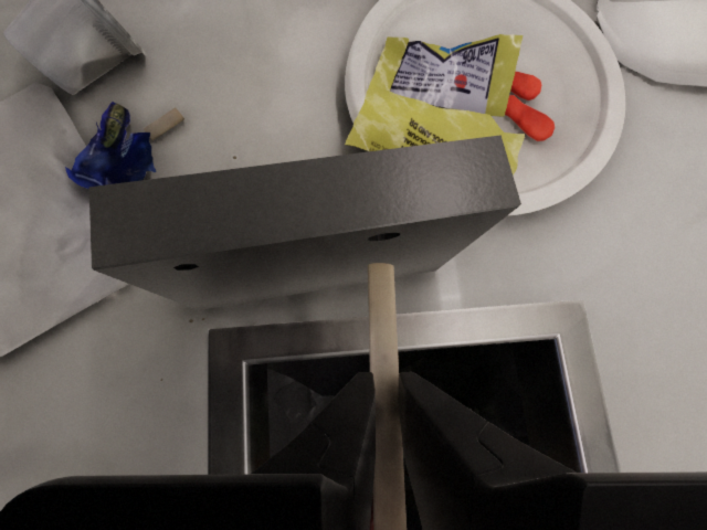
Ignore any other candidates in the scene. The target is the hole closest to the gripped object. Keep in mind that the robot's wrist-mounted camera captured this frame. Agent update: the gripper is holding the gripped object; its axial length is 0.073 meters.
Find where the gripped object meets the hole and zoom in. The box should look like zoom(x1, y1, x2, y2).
zoom(310, 220, 470, 380)
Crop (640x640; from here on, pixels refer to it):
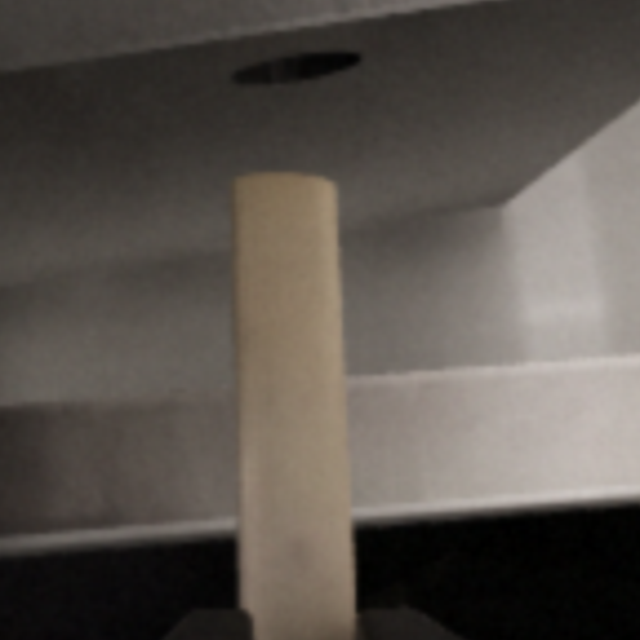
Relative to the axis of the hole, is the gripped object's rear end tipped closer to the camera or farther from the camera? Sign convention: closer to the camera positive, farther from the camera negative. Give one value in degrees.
9.6
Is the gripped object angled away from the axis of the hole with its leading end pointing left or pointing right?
right
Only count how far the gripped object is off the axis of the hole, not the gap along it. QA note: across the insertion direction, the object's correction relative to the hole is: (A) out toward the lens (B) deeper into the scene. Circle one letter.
A
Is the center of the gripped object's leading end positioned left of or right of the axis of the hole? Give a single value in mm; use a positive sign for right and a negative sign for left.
-3
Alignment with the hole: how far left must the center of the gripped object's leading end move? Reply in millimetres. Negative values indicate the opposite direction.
-3
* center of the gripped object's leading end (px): (282,184)
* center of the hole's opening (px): (296,68)
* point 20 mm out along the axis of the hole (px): (349,322)
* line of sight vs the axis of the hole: 74.3°
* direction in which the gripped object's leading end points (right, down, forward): [-0.01, -0.93, 0.36]
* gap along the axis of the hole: 8 mm
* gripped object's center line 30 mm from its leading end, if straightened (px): (361,571)
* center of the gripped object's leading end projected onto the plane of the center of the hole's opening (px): (262,88)
